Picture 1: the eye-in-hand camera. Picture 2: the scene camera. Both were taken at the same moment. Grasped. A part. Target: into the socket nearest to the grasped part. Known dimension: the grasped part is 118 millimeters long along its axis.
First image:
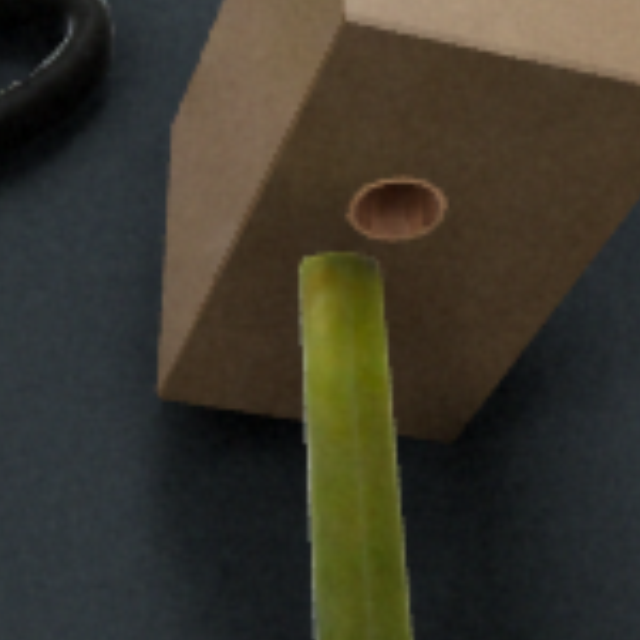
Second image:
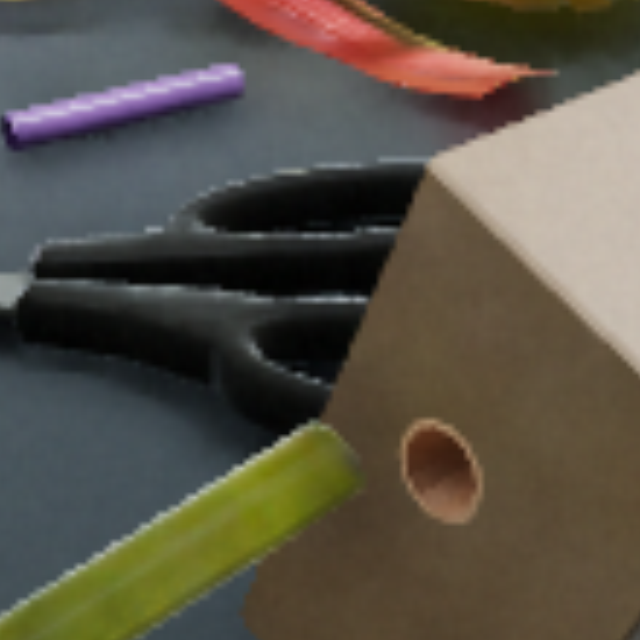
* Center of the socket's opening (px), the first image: [397, 209]
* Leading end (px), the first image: [338, 257]
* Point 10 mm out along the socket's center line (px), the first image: [406, 301]
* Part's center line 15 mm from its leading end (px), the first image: [347, 421]
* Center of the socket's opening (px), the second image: [440, 472]
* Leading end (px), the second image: [342, 453]
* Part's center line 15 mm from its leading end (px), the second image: [215, 538]
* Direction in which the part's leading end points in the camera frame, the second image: [0.73, -0.53, 0.42]
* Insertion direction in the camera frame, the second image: [0.74, -0.44, 0.51]
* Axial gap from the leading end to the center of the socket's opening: 6.3 mm
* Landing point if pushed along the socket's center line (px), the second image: [392, 427]
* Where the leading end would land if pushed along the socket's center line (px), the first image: [335, 201]
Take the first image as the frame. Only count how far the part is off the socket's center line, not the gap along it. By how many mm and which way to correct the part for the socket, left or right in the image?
5.9 mm right
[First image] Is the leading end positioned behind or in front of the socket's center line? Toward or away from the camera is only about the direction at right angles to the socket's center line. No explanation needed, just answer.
In front
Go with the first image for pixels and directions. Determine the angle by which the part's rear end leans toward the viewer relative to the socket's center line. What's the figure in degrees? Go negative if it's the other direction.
-7
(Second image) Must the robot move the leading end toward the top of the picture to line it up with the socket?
No
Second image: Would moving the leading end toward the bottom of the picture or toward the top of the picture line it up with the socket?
Down
